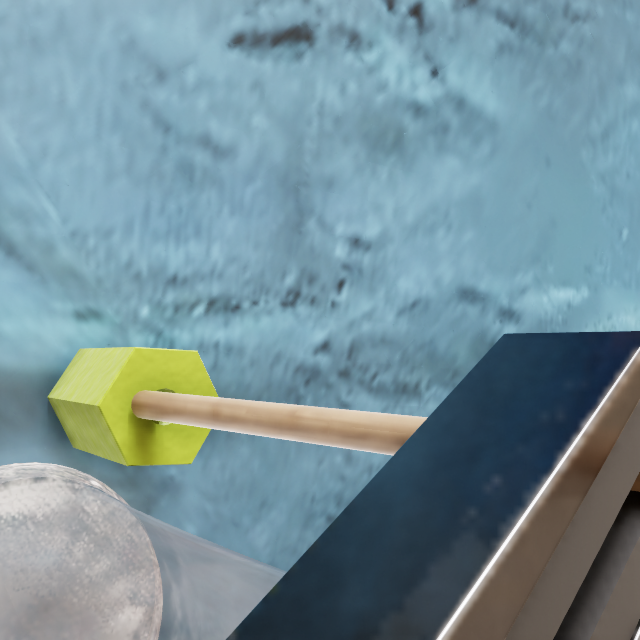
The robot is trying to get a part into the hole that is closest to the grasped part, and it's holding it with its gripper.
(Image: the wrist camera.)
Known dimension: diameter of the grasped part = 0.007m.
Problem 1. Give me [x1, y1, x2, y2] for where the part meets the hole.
[80, 340, 230, 490]
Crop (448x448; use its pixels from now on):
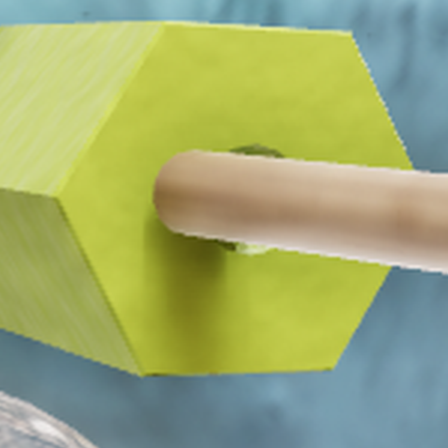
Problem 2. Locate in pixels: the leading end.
[187, 192]
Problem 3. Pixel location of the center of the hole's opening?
[252, 199]
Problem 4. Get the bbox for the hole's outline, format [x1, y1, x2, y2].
[199, 143, 302, 255]
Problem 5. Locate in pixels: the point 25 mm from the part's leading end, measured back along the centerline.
[353, 212]
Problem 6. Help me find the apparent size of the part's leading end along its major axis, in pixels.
85 px
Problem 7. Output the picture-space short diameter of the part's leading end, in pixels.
73 px
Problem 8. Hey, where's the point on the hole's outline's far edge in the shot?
[302, 206]
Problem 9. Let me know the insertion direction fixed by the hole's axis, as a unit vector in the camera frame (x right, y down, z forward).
[-0.56, 0.04, 0.83]
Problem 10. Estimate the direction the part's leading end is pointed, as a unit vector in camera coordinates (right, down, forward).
[-0.67, 0.02, 0.74]
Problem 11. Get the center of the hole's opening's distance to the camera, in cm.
19.8 cm
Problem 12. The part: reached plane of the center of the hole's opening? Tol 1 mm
yes
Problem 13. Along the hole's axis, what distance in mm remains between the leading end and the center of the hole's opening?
0.7 mm
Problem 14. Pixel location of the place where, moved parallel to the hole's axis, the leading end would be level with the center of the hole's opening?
[183, 191]
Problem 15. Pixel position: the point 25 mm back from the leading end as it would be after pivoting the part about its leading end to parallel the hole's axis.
[309, 209]
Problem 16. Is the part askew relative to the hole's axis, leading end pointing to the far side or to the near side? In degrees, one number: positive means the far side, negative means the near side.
-8
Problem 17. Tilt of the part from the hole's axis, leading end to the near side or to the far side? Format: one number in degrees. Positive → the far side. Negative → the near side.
-8
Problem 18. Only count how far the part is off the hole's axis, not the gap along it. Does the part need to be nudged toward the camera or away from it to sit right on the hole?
Away from it
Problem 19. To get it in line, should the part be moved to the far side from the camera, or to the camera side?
To the far side from the camera, 6.1 mm.
